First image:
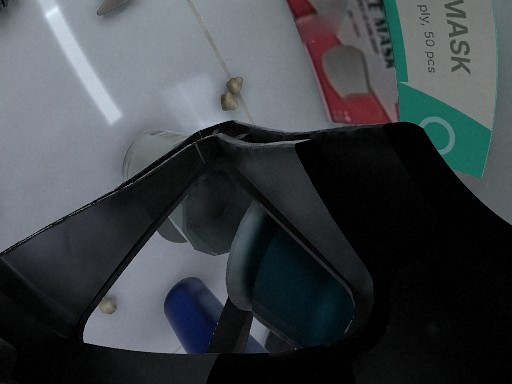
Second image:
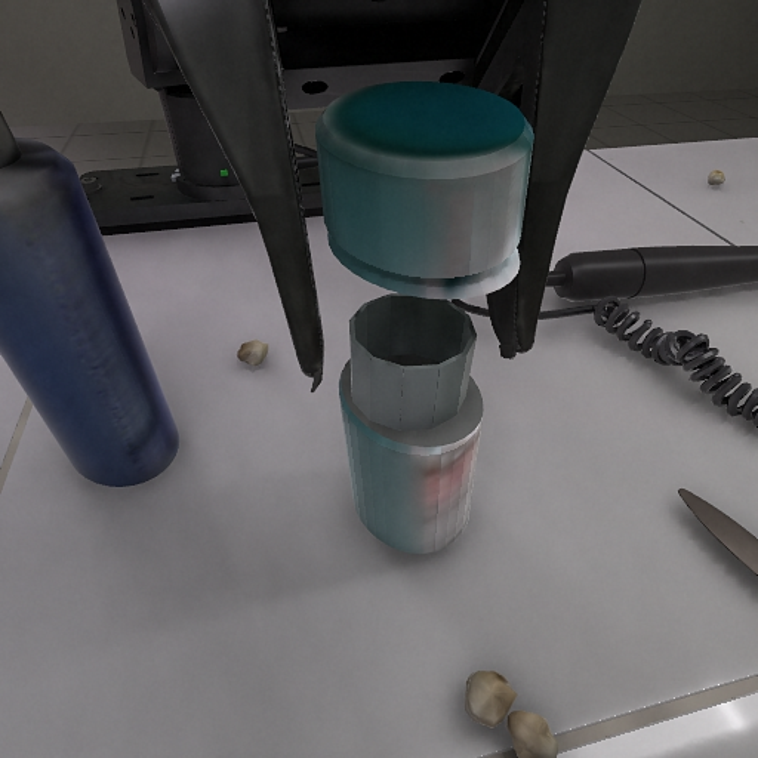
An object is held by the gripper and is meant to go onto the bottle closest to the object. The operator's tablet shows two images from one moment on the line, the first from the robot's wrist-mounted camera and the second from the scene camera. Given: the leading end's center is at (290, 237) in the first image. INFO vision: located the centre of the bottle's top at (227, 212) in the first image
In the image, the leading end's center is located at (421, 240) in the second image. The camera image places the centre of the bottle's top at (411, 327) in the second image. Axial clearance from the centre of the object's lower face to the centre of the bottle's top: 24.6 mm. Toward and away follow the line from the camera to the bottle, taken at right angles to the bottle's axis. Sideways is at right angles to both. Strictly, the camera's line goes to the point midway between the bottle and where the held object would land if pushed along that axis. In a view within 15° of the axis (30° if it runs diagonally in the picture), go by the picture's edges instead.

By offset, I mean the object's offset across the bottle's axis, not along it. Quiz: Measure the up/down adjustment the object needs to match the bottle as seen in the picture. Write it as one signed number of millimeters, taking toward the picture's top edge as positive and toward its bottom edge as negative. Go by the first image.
-2.9 mm
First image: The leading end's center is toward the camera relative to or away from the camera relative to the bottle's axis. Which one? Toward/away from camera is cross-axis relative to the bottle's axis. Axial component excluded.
Away
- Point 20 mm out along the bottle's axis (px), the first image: (269, 238)
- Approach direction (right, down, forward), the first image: [-0.61, -0.26, 0.74]
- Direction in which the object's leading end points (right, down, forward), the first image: [-0.62, -0.26, 0.74]
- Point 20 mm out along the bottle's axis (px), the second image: (417, 253)
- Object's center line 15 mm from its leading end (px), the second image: (427, 166)
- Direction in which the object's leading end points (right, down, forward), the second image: [-0.01, 0.73, 0.69]
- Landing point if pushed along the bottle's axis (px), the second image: (413, 336)
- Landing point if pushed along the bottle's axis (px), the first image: (235, 206)
